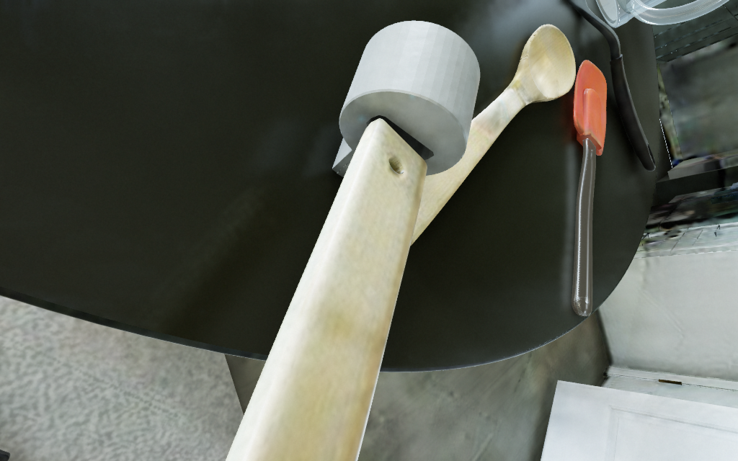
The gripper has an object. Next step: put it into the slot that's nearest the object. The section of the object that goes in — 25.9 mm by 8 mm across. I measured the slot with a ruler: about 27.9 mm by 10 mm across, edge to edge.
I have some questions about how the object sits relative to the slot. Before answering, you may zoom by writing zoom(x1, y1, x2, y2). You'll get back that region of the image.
zoom(210, 31, 640, 461)
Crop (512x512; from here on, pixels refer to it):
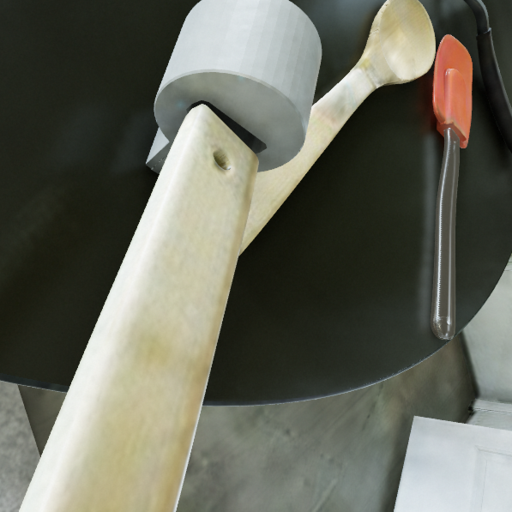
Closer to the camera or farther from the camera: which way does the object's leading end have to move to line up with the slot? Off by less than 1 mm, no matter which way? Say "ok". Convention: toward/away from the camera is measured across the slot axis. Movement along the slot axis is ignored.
farther
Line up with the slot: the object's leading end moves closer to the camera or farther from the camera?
farther
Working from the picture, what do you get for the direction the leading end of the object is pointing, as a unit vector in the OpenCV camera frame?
[0.25, -0.72, 0.65]
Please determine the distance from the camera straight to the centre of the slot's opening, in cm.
14.1 cm
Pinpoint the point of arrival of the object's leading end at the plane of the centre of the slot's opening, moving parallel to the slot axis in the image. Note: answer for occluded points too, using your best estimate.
(228, 121)
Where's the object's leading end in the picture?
(224, 134)
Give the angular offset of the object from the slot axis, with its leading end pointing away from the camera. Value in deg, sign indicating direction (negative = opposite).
18
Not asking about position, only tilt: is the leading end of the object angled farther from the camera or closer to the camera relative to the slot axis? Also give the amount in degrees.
18° farther
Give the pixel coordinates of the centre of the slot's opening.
(227, 129)
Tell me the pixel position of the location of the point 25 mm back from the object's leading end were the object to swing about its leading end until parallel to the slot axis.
(203, 207)
